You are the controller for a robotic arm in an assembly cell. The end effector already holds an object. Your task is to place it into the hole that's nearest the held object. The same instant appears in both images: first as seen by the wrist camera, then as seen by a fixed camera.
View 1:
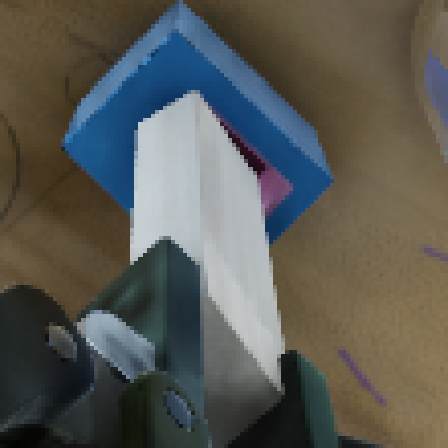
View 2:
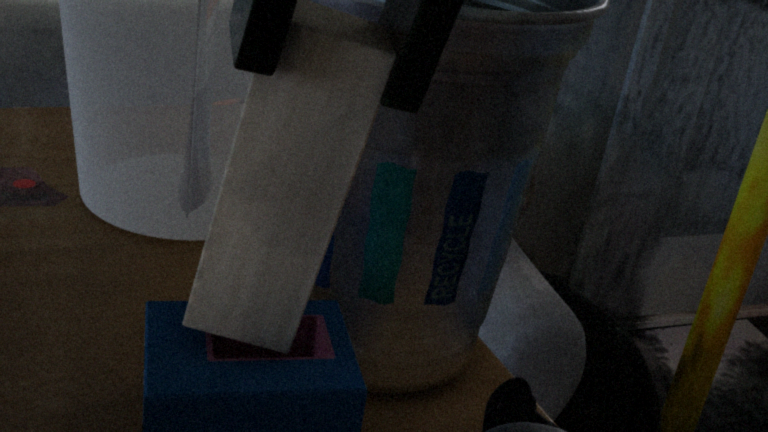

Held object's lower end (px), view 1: (197, 150)
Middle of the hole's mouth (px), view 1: (217, 170)
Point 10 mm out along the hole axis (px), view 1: (218, 183)
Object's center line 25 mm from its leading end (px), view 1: (201, 210)
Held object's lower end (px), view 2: (240, 320)
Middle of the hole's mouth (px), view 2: (268, 336)
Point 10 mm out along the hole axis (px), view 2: (272, 300)
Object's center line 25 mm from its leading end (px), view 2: (268, 234)
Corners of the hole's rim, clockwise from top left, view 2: (209, 317), (317, 316), (329, 356), (213, 358)
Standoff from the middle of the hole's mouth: 0.0040 m
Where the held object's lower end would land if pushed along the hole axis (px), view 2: (239, 335)
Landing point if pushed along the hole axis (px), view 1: (197, 146)
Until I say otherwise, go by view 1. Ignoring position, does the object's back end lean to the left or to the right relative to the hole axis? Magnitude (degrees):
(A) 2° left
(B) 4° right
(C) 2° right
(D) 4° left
C
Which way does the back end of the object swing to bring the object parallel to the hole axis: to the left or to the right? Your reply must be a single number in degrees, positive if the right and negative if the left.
-2
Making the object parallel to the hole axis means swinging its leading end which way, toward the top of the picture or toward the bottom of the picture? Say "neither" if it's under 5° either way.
Down
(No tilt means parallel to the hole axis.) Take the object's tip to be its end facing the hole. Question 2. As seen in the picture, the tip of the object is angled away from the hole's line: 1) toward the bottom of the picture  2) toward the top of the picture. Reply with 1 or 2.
2
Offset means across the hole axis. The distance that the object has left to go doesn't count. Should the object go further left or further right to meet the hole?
right
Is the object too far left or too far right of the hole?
left
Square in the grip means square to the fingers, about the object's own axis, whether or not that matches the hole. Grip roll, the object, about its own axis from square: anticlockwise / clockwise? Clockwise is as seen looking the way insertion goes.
Clockwise
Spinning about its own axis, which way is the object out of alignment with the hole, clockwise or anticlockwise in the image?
It's out clockwise.
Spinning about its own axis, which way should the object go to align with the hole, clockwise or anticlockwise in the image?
It should go anticlockwise.
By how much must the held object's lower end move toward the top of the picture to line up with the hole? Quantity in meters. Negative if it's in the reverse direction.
-0.0052
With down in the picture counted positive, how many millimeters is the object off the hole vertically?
-5.2 mm
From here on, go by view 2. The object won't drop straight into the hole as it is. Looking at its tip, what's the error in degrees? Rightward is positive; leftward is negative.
-10°
